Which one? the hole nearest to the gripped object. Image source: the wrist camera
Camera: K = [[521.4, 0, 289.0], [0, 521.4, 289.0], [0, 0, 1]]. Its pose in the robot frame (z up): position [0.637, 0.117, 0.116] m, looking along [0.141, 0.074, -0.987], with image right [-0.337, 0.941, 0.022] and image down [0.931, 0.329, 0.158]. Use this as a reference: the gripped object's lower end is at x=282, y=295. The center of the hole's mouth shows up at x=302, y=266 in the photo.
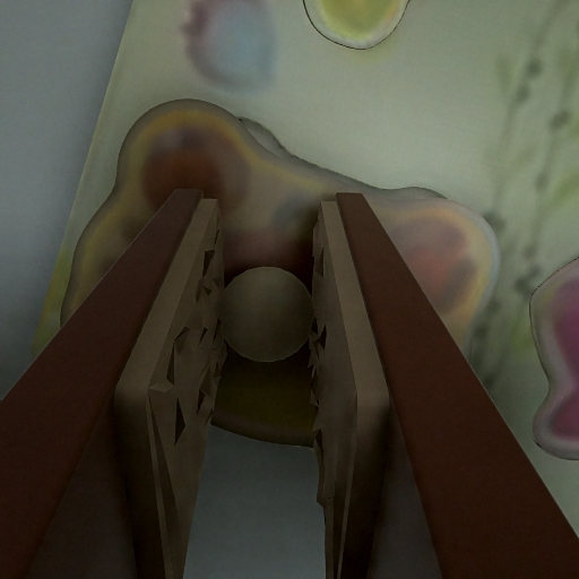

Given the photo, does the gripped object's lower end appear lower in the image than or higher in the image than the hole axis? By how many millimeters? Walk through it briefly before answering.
Leading end at x=282, y=295, hole at x=302, y=266
Gap along the axis ≈ 21.4 mm
Pushed straight in, it lands at x=281, y=276
Its miss has a component of 9.7 px down in the image
Scale that way ≈ 5.19 px/mm
Offset = 9.7 / 5.19 = 1.9 mm
Answer: 1.9 mm lower
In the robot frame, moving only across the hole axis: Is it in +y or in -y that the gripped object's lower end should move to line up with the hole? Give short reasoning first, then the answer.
Move right ≈ 4.0 mm, along [-0.34, 0.94, 0.00]
Move down in the image ≈ -1.9 mm, along [0.94, 0.34, 0.00]
y: 4.0 × 0.94 + -1.9 × 0.34 = 3.1 mm
Answer: +y
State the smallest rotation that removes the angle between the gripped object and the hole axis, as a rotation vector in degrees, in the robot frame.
[-1, 2, 0]
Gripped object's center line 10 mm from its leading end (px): x=282, y=306
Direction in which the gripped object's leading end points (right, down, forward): [-0.02, -0.13, 0.99]
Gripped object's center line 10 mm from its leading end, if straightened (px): x=282, y=308
